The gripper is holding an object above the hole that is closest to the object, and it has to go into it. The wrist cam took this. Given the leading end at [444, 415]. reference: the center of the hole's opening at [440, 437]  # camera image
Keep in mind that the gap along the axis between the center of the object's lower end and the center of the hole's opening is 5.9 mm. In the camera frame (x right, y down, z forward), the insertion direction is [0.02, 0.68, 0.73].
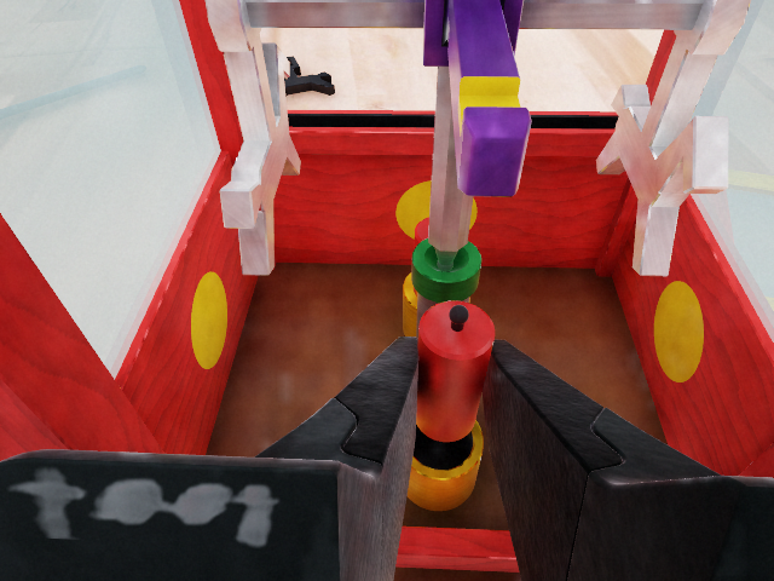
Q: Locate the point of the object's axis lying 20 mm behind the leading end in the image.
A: [451, 364]

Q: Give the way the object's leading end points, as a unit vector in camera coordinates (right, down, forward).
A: [0.01, 0.68, 0.74]

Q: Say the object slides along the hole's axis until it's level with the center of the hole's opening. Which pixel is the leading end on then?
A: [443, 427]

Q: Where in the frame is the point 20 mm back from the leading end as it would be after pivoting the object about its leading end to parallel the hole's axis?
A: [450, 363]

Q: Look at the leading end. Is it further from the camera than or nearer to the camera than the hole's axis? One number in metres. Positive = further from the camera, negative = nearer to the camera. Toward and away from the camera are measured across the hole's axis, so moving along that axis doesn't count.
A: +0.0026

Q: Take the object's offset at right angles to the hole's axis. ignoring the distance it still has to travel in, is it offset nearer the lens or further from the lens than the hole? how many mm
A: further from the lens, 2.6 mm

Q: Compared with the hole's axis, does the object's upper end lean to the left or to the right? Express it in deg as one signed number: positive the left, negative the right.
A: -1

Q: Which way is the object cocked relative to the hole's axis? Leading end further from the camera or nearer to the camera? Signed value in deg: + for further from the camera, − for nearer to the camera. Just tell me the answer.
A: 0

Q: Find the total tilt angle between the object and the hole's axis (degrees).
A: 1°
